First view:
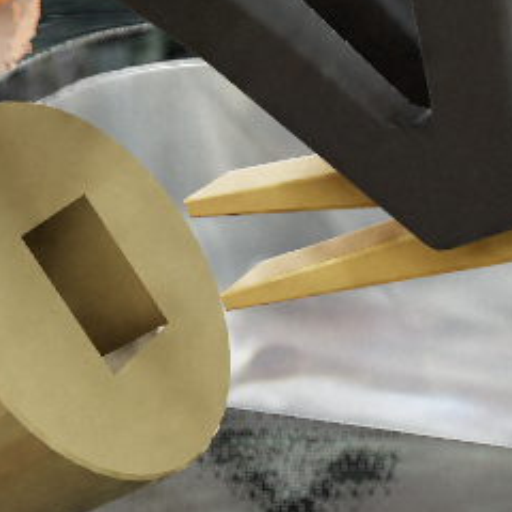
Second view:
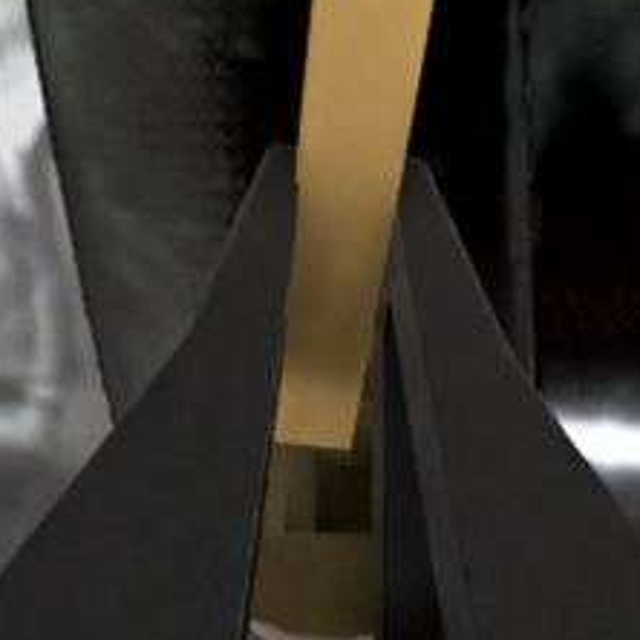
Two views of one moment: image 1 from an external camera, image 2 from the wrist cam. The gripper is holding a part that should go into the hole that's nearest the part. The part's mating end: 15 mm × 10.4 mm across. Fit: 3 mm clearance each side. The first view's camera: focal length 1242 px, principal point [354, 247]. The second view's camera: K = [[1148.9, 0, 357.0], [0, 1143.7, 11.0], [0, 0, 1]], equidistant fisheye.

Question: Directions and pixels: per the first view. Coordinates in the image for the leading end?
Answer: [227, 240]

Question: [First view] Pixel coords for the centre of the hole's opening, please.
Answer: [98, 281]

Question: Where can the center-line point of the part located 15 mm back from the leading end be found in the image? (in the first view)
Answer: [324, 222]

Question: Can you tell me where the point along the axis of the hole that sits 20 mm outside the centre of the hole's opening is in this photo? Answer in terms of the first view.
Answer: [214, 217]

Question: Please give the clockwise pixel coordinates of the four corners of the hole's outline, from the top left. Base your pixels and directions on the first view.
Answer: [20, 236], [84, 194], [168, 322], [113, 375]

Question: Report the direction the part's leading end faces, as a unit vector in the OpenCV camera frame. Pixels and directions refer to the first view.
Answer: [-0.83, 0.14, 0.54]

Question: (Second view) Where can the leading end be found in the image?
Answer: [314, 399]

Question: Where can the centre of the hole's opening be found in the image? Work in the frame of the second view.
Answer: [342, 465]

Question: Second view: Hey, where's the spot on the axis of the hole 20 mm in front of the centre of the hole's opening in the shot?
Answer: [327, 420]

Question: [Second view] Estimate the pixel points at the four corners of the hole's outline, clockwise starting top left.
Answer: [291, 400], [400, 400], [397, 533], [283, 531]

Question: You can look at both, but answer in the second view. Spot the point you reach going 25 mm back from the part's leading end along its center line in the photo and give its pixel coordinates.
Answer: [331, 283]

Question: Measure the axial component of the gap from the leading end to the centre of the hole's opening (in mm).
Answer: 18.6 mm

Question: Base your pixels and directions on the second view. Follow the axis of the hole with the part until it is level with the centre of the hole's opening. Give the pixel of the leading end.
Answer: [330, 443]

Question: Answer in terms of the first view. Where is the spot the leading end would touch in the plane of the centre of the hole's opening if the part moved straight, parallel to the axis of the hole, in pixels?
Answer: [120, 298]

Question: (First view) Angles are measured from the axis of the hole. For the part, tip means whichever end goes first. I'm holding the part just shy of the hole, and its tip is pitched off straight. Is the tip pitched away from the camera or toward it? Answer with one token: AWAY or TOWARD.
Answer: AWAY

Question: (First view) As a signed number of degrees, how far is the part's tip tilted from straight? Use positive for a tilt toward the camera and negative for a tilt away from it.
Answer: -9°

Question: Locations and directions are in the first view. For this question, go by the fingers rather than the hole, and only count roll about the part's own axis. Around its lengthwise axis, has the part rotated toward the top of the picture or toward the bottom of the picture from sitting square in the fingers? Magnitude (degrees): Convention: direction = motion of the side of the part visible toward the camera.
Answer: up, 3°

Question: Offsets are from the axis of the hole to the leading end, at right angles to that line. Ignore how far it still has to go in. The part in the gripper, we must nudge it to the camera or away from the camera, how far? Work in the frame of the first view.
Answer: To the camera, 2.4 mm.

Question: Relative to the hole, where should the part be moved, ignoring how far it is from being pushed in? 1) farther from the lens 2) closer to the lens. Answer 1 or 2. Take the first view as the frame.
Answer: 2

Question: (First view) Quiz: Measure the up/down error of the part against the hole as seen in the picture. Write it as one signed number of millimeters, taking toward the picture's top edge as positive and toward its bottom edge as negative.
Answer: -3.3 mm

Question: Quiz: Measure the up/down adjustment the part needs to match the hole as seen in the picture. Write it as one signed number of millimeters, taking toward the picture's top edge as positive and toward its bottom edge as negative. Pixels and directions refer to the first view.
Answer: +3.3 mm

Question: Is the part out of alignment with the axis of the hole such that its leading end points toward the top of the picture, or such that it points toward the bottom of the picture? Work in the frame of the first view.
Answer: up

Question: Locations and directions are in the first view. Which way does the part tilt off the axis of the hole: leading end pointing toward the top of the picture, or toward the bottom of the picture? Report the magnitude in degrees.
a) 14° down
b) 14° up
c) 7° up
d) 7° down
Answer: b

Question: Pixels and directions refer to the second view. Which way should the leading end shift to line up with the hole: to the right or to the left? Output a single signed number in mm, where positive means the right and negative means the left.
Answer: 0.7

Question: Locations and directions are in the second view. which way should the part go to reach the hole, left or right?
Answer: right
